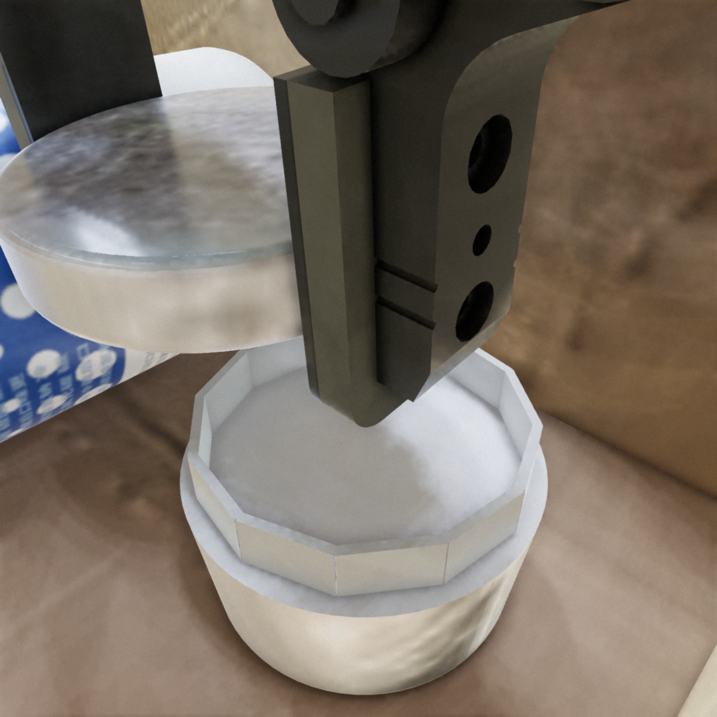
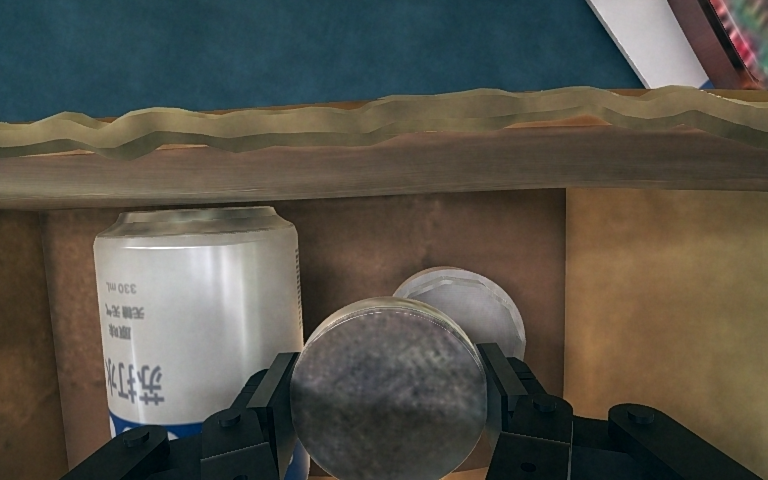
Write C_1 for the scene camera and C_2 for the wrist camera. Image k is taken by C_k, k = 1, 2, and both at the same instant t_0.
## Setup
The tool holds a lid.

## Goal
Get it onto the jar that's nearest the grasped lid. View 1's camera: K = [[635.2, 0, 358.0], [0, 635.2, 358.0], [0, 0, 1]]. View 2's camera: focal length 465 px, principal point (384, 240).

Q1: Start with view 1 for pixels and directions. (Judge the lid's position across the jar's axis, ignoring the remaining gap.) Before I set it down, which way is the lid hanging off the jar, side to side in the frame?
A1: Left
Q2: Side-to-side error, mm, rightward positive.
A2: -17 mm
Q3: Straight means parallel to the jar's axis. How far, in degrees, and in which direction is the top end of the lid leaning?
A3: 2° to the left
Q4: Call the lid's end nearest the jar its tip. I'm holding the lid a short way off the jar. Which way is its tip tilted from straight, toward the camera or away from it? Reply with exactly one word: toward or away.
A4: away
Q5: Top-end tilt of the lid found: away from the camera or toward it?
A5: The top end is tilted 3° toward the camera.
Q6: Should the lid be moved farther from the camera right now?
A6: No
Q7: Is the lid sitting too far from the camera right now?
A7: Yes
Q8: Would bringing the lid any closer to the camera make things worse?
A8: No
